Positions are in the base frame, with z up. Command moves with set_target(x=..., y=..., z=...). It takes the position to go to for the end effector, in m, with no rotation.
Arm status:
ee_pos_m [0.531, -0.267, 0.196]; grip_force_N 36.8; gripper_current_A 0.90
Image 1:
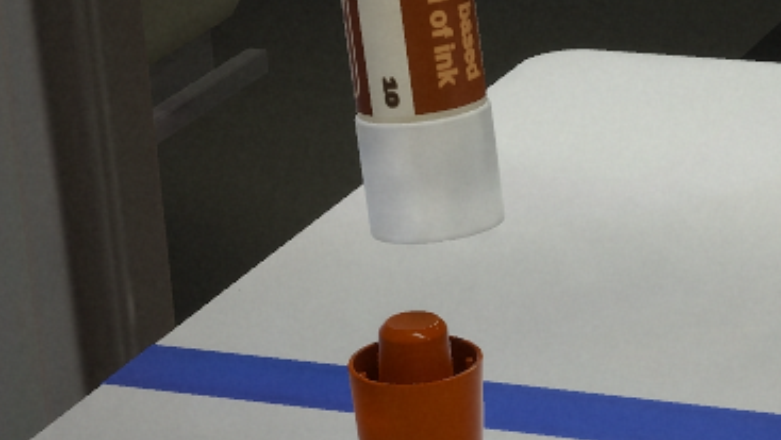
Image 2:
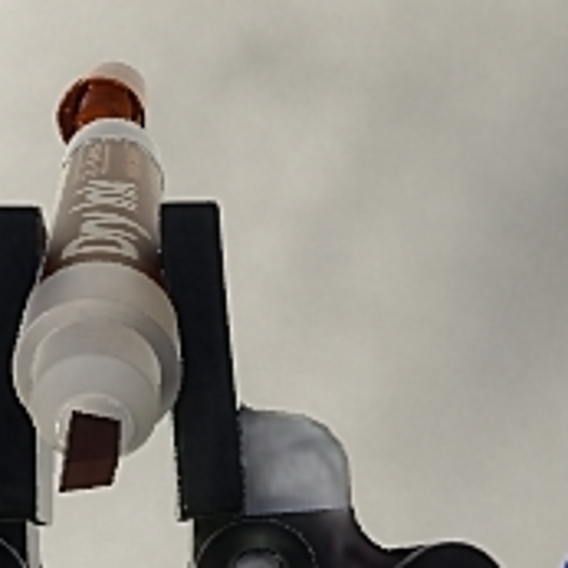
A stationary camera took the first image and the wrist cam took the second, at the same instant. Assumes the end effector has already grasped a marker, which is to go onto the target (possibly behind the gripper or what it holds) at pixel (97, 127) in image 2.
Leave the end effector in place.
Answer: set_target(x=0.531, y=-0.267, z=0.196)
